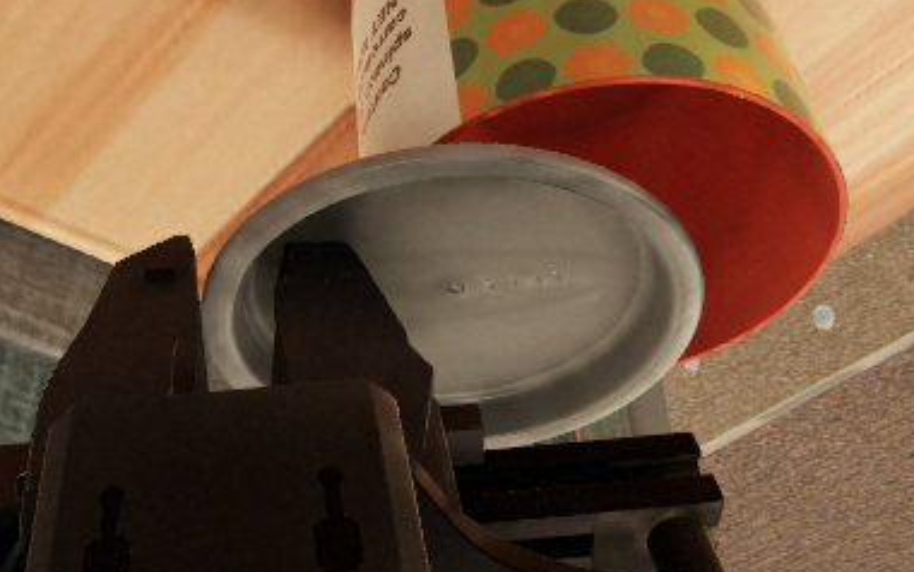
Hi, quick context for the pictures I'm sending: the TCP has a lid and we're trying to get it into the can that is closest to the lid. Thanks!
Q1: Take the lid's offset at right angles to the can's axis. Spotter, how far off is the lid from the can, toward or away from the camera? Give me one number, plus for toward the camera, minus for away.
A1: -1.4 mm
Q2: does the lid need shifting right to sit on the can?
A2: yes
